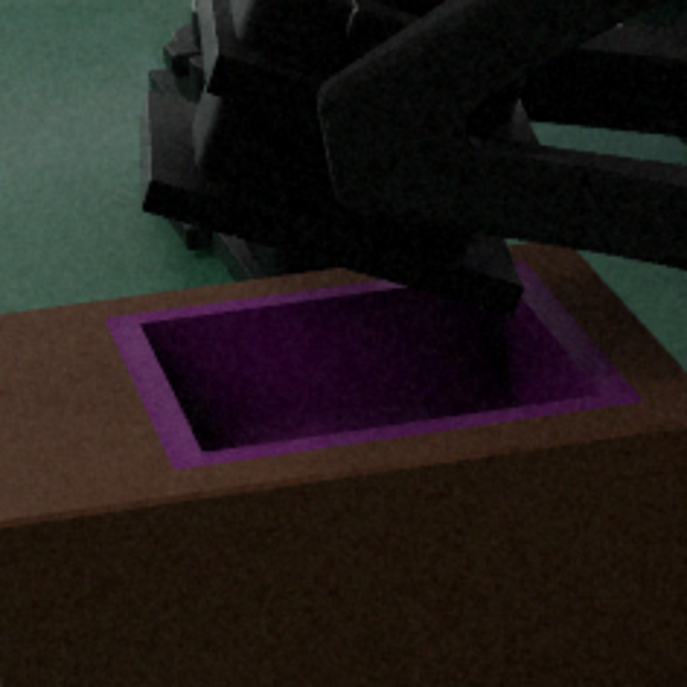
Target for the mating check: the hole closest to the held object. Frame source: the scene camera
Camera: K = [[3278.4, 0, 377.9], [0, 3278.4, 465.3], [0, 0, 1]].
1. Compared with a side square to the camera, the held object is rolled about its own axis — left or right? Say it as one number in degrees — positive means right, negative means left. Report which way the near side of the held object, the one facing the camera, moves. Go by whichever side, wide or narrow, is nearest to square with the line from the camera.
8.2
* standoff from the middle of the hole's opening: 17.7 mm
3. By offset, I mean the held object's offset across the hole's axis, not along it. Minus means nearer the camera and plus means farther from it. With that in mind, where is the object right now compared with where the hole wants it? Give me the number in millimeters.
+2.0 mm
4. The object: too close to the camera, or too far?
Too far
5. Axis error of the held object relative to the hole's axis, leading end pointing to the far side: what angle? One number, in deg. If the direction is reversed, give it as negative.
-3.2
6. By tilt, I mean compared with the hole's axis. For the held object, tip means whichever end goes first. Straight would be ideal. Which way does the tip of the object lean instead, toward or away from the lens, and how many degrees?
Toward the lens, 3.2°
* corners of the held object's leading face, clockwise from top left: (137, 117), (476, 216), (514, 318), (140, 211)
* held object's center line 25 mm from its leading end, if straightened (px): (304, 8)
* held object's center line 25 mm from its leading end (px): (383, 14)
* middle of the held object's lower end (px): (318, 214)
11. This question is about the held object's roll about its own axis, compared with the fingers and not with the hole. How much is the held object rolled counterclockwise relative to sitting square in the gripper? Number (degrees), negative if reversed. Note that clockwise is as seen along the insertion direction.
-9.3
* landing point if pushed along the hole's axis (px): (328, 353)
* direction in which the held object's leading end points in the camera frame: [-0.31, 0.90, 0.32]
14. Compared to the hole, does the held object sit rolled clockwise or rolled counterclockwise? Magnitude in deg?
clockwise, 9.1 degrees
